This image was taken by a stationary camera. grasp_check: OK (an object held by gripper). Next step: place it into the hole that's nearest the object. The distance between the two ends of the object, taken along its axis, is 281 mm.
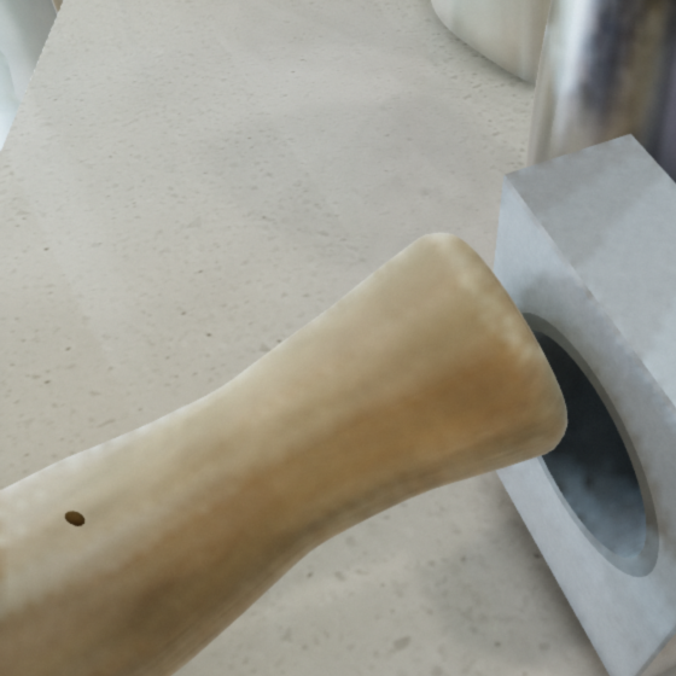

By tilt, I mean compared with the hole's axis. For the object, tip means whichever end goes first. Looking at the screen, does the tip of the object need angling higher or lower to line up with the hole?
Lower

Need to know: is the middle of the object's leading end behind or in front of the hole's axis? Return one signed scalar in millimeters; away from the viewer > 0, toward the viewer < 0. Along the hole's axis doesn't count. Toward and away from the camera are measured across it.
-8.7

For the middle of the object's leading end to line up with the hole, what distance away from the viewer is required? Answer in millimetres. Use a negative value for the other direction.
8.7

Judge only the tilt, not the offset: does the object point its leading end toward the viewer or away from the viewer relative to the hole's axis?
Toward

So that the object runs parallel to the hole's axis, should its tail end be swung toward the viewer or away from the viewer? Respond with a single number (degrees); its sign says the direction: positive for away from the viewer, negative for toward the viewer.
-11

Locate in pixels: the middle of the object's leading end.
(510, 326)

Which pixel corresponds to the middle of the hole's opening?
(573, 441)

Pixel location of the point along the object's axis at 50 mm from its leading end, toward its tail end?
(267, 471)

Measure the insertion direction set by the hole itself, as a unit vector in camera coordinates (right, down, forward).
[0.90, -0.32, 0.31]

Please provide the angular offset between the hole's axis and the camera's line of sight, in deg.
69 degrees

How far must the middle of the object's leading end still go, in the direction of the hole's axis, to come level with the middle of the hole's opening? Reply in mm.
5.9 mm

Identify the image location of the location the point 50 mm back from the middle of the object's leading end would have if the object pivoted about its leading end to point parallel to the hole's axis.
(243, 429)

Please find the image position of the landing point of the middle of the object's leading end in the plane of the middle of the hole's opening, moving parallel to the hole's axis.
(537, 315)
